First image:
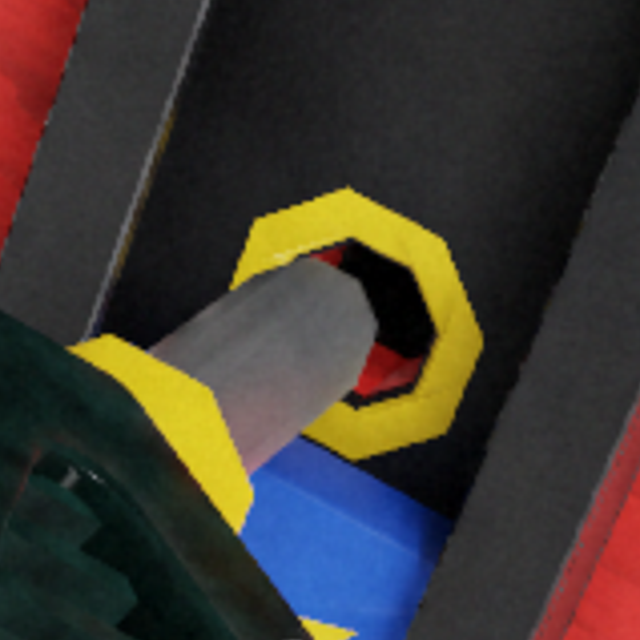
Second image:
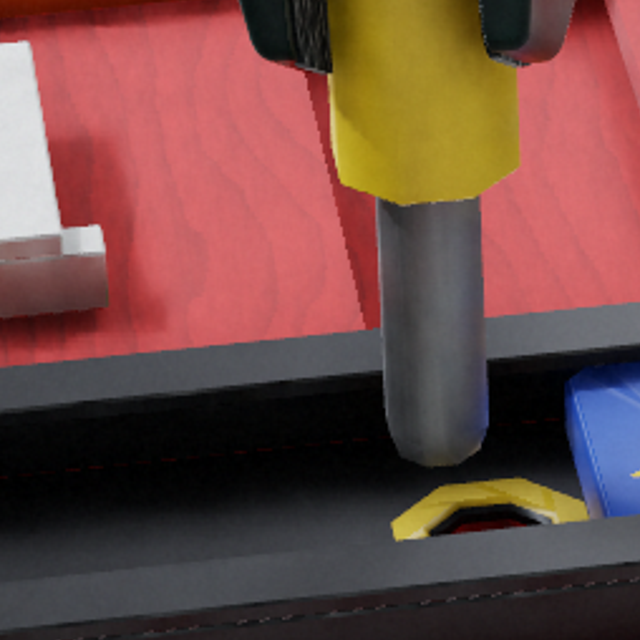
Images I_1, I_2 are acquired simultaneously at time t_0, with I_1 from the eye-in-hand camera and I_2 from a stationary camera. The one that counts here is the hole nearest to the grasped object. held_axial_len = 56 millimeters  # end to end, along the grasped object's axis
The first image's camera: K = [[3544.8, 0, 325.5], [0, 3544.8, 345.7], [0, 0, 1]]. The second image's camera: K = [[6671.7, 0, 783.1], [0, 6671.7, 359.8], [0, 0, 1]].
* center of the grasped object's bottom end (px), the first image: [323, 315]
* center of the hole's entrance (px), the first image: [350, 326]
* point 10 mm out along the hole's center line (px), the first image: [289, 371]
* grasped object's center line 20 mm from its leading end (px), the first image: [193, 417]
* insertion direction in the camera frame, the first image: [0.41, -0.30, 0.86]
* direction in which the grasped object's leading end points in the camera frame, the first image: [0.39, -0.31, 0.86]
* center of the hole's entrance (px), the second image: [493, 534]
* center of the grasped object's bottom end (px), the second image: [438, 447]
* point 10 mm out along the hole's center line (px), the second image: [489, 442]
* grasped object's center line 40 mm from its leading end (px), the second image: [421, 60]
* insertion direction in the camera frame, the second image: [0.01, 0.85, 0.53]
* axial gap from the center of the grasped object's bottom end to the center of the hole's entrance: 9.7 mm
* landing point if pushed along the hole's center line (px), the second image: [442, 535]
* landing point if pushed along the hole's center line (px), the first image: [382, 273]
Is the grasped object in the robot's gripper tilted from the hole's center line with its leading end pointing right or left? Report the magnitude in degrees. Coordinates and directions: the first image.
left, 1 degree
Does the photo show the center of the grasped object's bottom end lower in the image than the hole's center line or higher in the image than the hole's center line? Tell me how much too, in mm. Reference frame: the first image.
higher, 4.1 mm
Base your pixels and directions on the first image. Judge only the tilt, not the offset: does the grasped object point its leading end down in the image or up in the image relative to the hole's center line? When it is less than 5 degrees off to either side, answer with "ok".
ok
